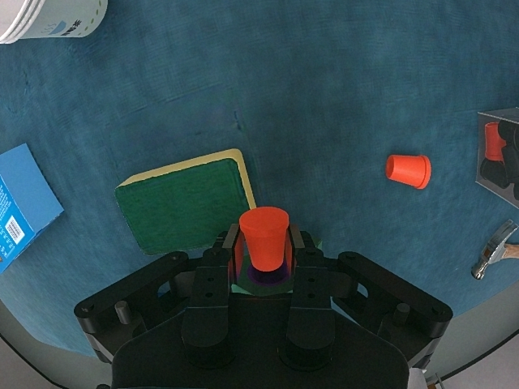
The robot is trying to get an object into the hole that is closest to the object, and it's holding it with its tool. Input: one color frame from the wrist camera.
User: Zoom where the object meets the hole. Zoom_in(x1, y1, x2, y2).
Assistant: zoom_in(190, 170, 350, 330)
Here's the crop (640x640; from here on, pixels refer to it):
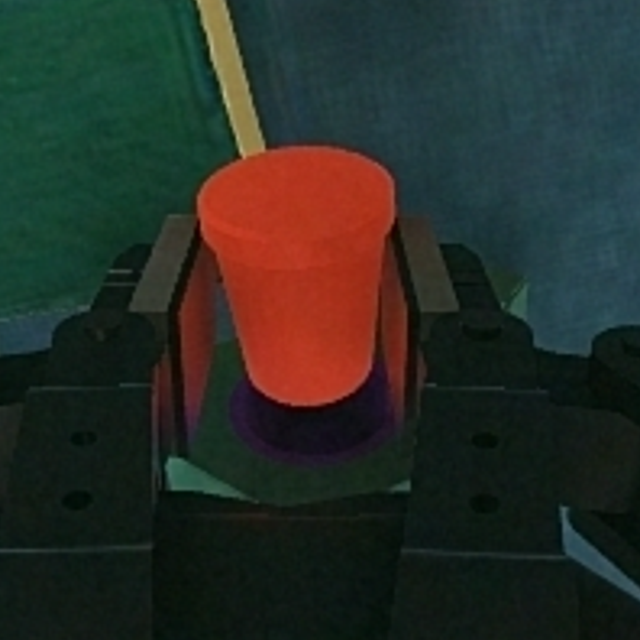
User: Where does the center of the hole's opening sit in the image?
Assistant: (317, 402)
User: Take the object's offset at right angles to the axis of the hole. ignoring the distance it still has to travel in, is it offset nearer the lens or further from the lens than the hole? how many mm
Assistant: nearer the lens, 11.1 mm
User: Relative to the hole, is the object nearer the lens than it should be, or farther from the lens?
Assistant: Nearer
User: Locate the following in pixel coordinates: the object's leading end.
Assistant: (310, 368)
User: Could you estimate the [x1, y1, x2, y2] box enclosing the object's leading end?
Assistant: [248, 331, 372, 408]
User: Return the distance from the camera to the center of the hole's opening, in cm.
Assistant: 18.2 cm
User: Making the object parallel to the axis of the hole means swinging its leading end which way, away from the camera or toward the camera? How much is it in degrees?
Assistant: away, 2°
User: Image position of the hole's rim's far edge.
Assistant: (313, 356)
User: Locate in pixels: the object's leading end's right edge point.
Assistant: (372, 362)
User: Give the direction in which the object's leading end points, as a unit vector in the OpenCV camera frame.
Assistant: [0.08, 0.92, 0.38]
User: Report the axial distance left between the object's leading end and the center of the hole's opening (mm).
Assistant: 17.9 mm
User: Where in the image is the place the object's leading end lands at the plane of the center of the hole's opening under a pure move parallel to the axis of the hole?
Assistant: (316, 444)
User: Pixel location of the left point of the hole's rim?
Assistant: (243, 408)
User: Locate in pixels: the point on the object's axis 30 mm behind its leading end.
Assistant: (297, 210)
